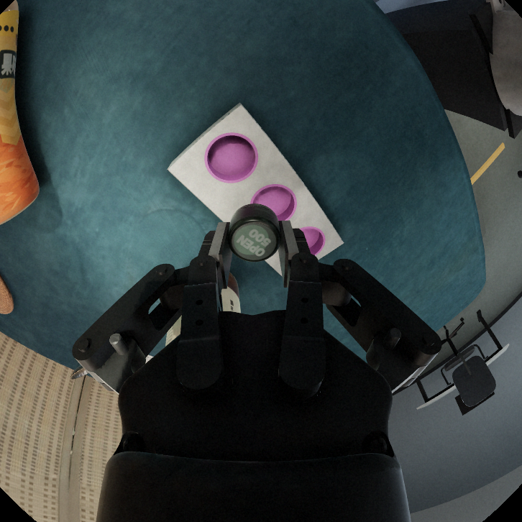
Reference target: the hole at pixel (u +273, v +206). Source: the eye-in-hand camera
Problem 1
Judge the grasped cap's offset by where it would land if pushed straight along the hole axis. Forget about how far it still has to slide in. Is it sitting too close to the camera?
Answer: Yes
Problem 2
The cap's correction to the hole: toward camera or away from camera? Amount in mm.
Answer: Away from camera, 11.2 mm.
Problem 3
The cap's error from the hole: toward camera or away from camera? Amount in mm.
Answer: Toward camera, 11.2 mm.
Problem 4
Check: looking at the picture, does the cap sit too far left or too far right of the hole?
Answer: Too far left
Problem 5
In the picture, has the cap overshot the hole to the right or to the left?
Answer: It has overshot to the left.
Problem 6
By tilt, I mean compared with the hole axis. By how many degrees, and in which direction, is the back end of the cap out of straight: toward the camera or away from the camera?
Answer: 5°, toward the camera
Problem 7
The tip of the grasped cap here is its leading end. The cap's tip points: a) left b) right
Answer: b
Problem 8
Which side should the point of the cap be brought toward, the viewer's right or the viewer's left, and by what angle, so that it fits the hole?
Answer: The viewer's left, 6°
